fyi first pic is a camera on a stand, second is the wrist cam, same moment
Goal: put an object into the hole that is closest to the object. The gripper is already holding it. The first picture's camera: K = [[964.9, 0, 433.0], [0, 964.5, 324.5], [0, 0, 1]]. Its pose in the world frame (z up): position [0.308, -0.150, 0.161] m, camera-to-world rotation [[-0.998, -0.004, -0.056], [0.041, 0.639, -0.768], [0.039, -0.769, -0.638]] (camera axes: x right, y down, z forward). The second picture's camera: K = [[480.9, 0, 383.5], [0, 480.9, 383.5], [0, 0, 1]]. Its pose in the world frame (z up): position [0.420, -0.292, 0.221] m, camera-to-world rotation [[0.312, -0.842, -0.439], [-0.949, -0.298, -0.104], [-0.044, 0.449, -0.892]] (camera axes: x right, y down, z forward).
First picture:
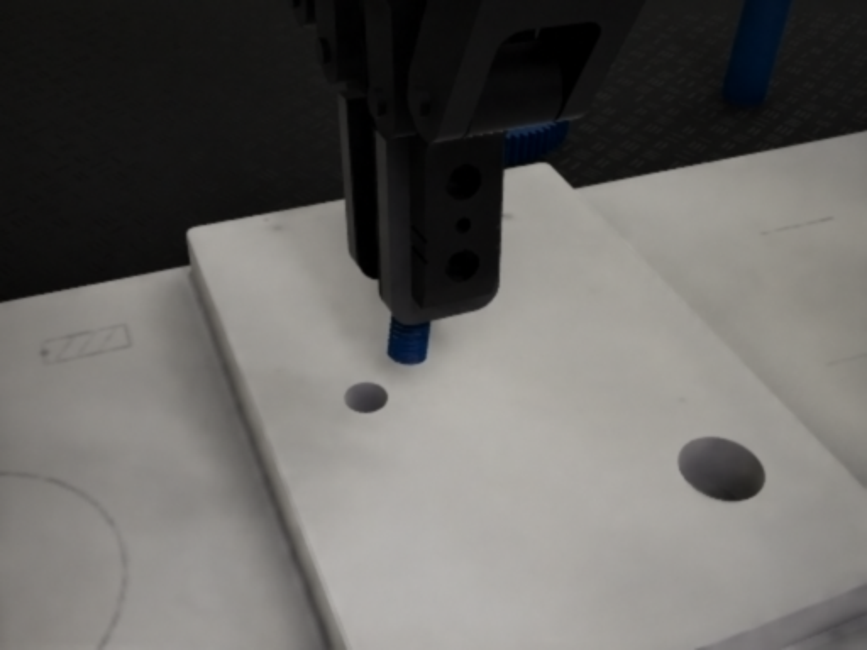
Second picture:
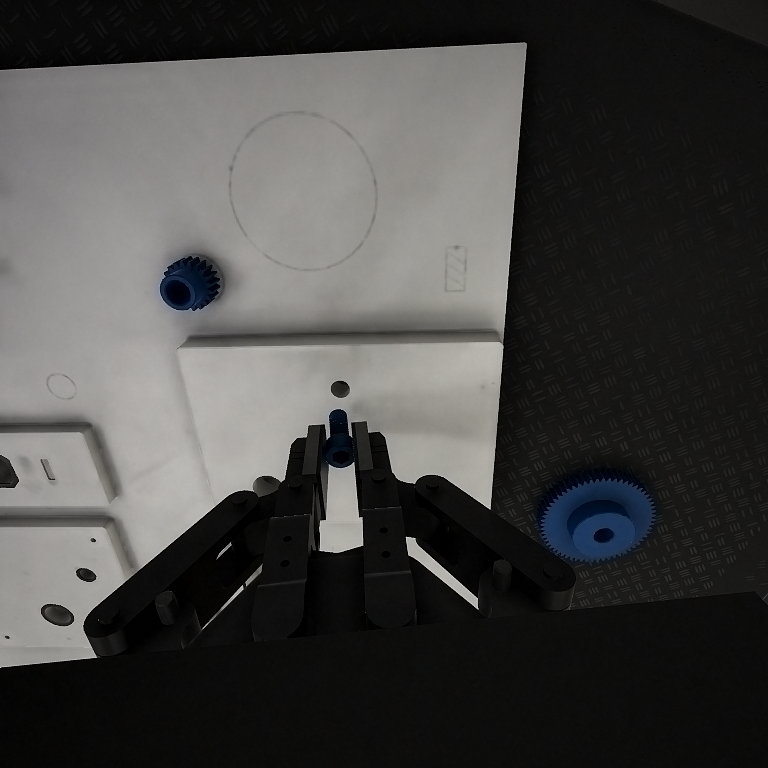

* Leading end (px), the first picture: (406,355)
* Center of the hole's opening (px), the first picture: (365,396)
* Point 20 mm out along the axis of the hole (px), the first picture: (365,323)
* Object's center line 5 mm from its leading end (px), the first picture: (408,334)
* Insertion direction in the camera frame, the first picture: [-0.04, 0.77, 0.64]
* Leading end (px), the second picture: (337,415)
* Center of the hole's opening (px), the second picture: (340,389)
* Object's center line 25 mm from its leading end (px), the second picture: (340,451)
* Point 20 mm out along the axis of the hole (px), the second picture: (334,410)
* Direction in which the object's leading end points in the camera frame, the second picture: [-0.12, -0.55, 0.83]
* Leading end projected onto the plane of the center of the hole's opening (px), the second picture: (340,405)
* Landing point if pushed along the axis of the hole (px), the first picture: (405,388)
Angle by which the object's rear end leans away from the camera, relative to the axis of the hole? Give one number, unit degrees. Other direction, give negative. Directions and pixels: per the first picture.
11
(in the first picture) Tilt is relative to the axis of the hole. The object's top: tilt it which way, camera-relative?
Toward the camera.
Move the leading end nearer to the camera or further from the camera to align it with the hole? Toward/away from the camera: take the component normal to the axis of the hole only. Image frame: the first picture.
Nearer
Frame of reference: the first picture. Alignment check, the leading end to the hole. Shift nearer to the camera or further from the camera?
Nearer
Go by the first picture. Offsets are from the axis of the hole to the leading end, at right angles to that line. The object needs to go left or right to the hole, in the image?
Left
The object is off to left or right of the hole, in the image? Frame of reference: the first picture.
Right
